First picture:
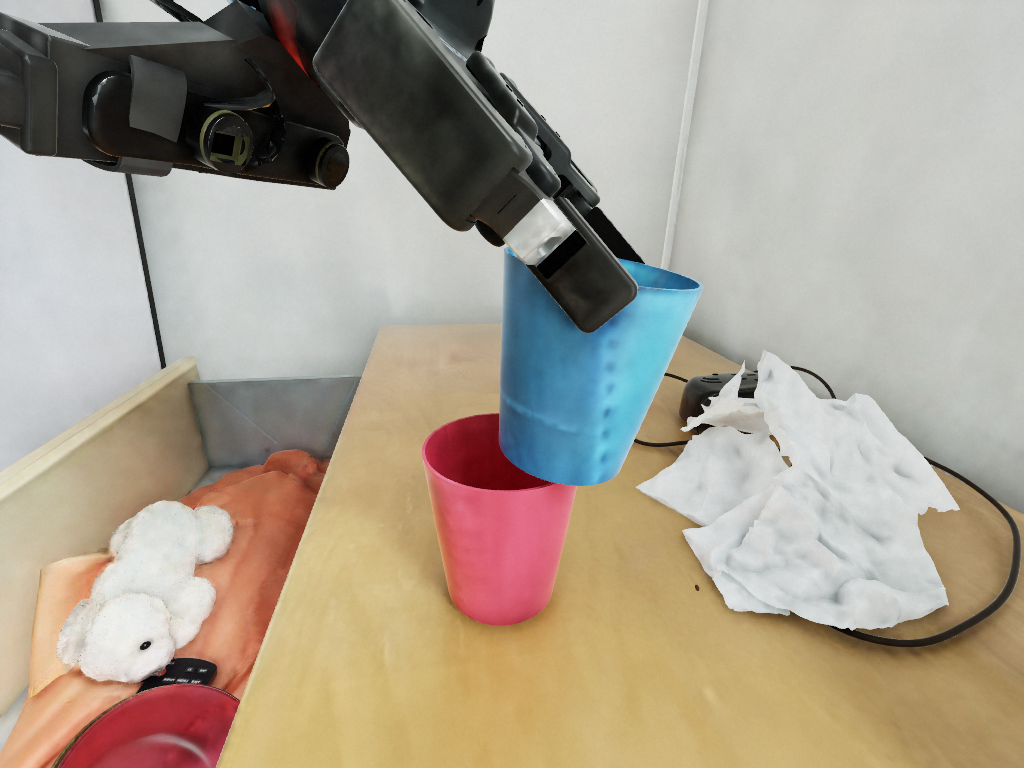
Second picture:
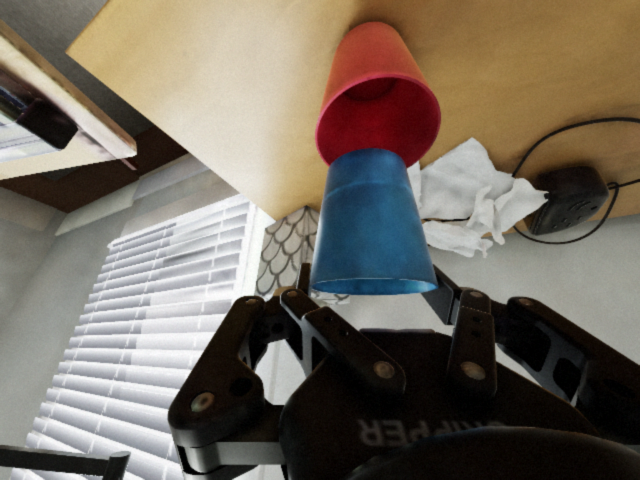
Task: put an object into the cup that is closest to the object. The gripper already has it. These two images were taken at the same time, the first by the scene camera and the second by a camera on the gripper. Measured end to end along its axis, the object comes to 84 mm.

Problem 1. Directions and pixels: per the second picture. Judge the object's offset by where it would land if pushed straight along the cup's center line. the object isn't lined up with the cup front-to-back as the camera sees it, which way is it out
back, away from the camera

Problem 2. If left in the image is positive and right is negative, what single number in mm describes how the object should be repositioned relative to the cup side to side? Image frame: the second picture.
-8.2 mm

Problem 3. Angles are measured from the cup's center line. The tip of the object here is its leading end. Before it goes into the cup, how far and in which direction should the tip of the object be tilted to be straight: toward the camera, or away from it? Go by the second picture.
8° away from the camera

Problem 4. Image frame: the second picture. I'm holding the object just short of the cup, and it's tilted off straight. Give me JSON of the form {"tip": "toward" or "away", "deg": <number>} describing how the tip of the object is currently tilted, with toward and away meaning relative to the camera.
{"tip": "toward", "deg": 8}
